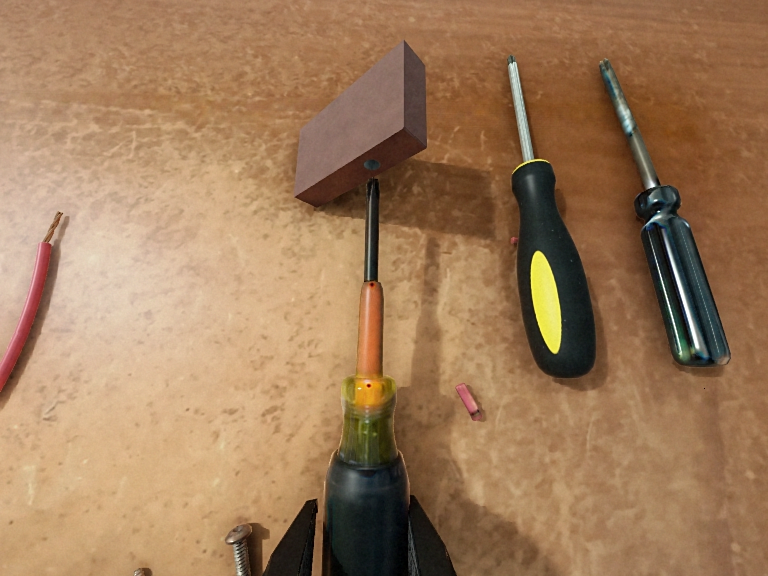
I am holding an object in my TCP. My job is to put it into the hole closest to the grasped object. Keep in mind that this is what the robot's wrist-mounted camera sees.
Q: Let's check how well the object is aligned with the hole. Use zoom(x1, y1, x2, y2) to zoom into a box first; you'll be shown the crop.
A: zoom(300, 120, 450, 270)
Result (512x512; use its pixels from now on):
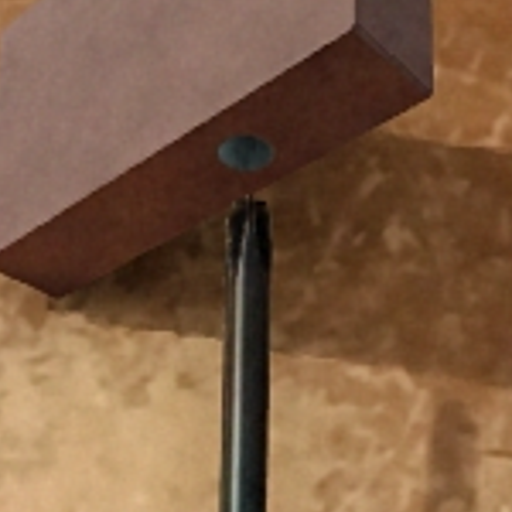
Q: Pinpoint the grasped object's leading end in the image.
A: [250, 200]
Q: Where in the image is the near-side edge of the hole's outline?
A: [245, 136]
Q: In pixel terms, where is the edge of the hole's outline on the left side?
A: [218, 152]
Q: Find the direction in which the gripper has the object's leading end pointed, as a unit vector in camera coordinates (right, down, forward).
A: [0.02, -0.99, 0.15]
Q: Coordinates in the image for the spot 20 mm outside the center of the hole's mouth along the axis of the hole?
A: [240, 331]
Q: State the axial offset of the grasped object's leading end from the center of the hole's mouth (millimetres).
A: 4
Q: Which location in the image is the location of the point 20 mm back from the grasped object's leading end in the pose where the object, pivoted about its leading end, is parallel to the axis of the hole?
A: [245, 378]
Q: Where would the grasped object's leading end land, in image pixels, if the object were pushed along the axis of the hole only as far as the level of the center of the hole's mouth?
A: [251, 167]
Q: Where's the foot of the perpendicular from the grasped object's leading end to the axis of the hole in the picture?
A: [244, 187]
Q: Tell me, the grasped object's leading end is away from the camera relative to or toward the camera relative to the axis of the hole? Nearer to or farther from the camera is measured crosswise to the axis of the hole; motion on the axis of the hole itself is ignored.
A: Away
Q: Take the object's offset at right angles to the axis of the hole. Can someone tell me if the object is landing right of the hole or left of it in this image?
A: It's landing right of it.
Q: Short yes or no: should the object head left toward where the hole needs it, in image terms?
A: Yes
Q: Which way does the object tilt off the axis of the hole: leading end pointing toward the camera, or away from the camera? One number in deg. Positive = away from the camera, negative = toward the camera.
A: -6
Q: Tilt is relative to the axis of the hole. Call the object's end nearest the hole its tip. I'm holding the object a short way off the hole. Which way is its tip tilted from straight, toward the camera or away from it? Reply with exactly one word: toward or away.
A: toward
